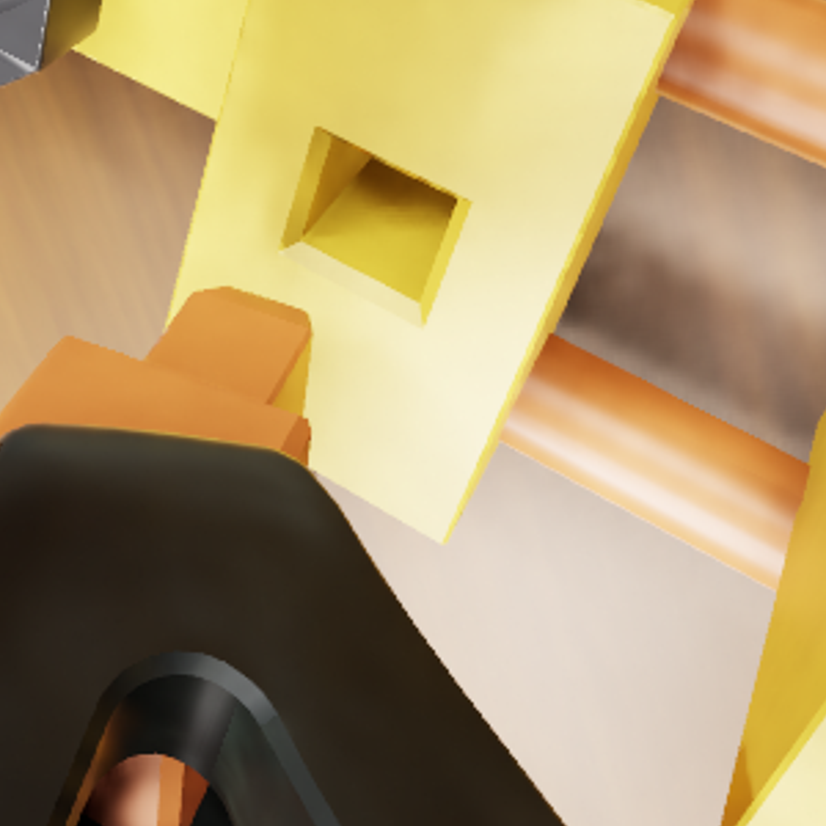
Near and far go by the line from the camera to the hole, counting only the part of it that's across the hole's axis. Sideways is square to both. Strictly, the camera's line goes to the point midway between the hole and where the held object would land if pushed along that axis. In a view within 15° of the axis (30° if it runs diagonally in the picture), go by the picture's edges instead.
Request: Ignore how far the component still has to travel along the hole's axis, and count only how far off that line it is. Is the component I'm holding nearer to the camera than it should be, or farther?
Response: It's farther than it should be.
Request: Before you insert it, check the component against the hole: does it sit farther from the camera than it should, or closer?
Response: Farther
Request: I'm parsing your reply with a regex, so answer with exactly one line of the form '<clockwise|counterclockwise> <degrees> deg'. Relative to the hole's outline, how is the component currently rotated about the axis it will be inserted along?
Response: counterclockwise 9 deg
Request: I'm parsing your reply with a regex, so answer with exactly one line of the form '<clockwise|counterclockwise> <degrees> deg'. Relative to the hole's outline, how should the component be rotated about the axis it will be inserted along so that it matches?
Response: clockwise 9 deg
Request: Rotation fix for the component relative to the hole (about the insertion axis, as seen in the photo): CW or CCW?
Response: CW
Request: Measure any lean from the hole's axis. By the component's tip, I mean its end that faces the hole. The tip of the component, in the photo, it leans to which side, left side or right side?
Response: left
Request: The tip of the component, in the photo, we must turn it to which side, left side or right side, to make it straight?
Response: right
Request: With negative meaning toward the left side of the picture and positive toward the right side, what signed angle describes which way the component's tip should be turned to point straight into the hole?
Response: +5°
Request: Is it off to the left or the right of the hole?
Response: left
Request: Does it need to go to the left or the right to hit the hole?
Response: right
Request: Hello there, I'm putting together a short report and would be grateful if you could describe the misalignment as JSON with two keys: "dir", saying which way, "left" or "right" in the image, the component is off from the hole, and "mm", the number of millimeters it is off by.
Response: {"dir": "left", "mm": 1.1}
